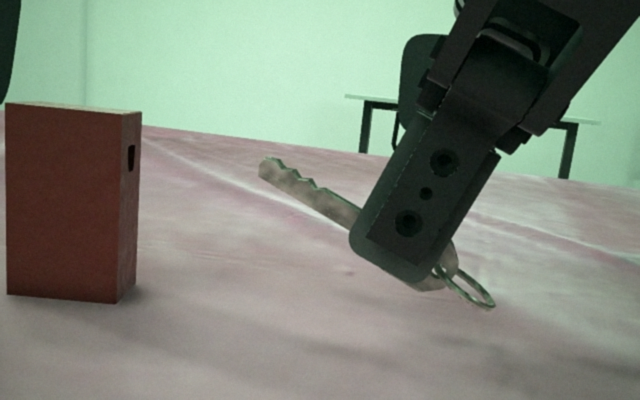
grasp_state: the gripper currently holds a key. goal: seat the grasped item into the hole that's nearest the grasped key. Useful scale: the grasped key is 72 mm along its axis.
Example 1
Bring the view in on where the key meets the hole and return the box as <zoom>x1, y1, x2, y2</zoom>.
<zoom>80, 0, 390, 310</zoom>
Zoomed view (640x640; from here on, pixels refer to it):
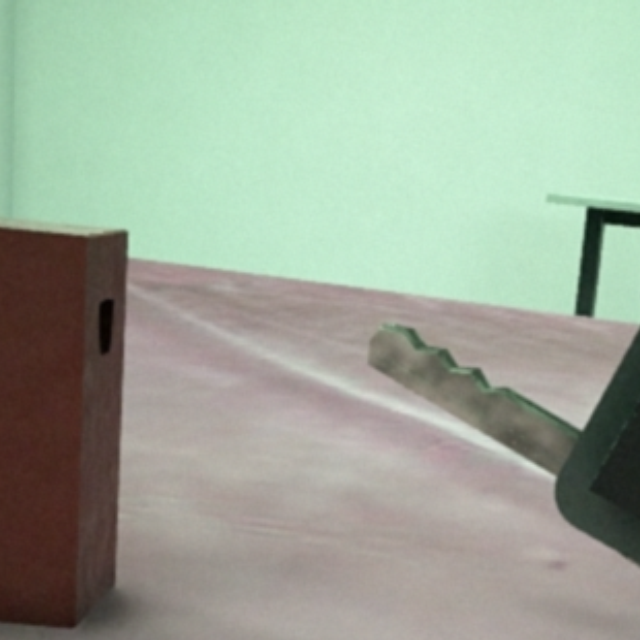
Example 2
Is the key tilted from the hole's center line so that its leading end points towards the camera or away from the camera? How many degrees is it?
8° away
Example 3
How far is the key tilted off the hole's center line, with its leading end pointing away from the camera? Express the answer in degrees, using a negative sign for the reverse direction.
+8
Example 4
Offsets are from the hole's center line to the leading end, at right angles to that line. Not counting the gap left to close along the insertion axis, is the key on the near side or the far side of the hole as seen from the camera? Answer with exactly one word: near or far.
near
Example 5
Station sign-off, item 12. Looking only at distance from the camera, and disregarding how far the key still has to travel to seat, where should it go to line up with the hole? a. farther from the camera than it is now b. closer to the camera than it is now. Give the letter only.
a
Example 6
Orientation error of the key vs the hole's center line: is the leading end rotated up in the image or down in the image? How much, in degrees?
25° up
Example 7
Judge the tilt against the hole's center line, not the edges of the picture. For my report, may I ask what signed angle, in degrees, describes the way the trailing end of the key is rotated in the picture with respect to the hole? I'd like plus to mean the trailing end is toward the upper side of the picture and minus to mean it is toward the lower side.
-25°
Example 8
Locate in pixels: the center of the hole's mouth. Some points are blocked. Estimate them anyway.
(105, 326)
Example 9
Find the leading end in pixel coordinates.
(373, 339)
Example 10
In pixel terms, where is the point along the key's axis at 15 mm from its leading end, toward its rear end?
(473, 397)
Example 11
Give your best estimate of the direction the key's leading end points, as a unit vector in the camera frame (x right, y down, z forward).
[-0.86, -0.51, 0.09]
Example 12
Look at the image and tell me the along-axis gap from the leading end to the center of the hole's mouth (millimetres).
34.9
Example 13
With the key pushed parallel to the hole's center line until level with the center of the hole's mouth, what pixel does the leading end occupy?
(103, 312)
